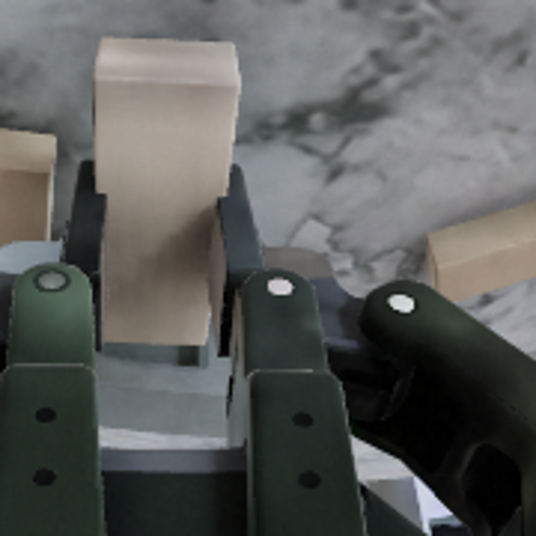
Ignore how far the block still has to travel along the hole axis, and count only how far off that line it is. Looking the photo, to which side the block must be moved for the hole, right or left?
Right
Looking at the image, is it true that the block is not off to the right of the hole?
Yes
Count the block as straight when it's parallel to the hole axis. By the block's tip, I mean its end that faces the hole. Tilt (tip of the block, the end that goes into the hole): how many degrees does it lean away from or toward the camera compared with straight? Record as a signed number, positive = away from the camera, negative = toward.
-3°
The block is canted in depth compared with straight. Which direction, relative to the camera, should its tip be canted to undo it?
Away from the camera
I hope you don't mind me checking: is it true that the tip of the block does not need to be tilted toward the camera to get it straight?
Yes
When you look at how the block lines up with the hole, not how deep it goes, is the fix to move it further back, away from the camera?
Yes
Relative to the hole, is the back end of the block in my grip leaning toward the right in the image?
No
